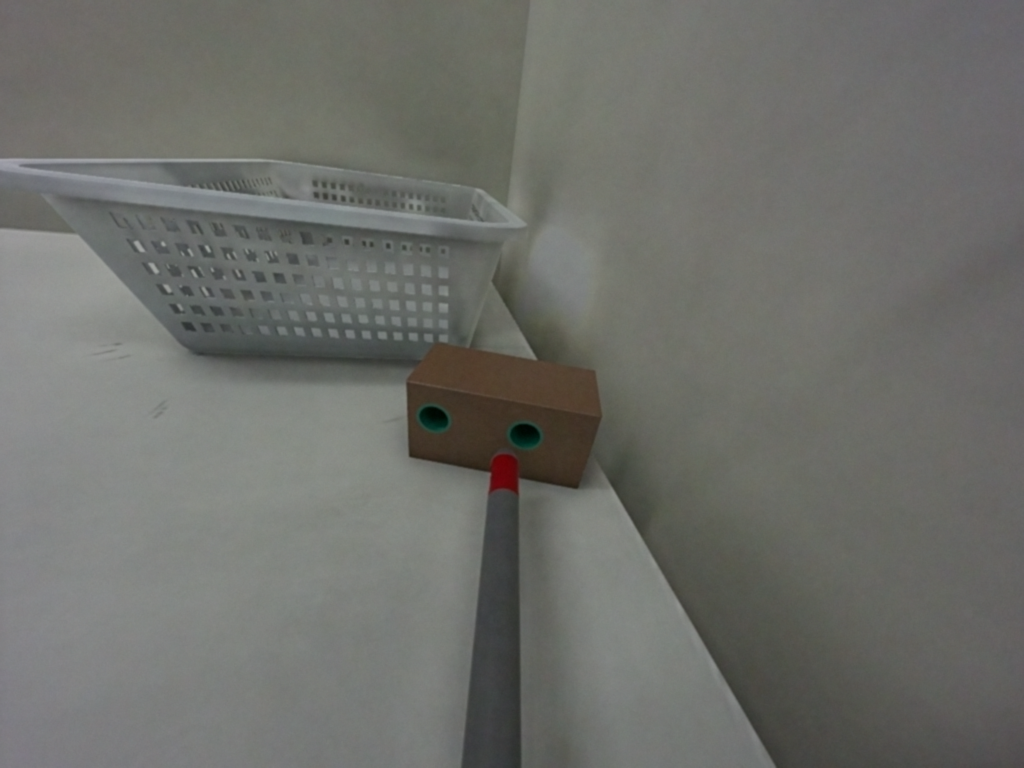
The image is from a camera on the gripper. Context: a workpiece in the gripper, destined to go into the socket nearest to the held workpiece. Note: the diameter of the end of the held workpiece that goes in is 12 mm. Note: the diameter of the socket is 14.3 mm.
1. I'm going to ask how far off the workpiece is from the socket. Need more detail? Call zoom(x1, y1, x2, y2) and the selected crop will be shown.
zoom(400, 350, 570, 520)
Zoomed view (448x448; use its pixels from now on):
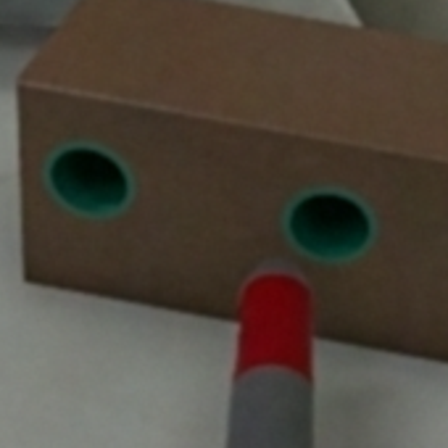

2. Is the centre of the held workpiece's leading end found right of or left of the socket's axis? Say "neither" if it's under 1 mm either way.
Left

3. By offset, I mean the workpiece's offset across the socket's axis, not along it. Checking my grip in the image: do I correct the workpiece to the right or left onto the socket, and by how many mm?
Right, 7 mm

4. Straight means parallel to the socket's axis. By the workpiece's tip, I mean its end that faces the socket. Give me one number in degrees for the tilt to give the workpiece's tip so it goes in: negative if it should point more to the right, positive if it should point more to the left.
-6°

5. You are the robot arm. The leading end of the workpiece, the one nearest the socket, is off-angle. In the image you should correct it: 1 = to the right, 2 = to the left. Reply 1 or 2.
1

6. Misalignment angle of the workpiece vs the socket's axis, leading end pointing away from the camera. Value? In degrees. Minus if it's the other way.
4

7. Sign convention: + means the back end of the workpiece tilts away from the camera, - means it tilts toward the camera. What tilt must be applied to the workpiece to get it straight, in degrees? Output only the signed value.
+4

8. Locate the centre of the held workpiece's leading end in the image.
(277, 275)

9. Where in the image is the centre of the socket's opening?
(329, 226)

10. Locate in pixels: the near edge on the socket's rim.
(335, 194)

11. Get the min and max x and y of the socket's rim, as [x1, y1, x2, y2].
[289, 193, 369, 256]

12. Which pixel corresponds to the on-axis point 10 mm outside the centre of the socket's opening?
(323, 263)

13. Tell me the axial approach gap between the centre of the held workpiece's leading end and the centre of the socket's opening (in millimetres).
14 mm

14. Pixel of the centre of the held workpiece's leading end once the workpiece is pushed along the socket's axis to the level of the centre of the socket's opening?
(289, 221)

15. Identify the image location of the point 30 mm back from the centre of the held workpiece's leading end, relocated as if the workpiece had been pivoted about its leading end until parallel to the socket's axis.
(245, 421)
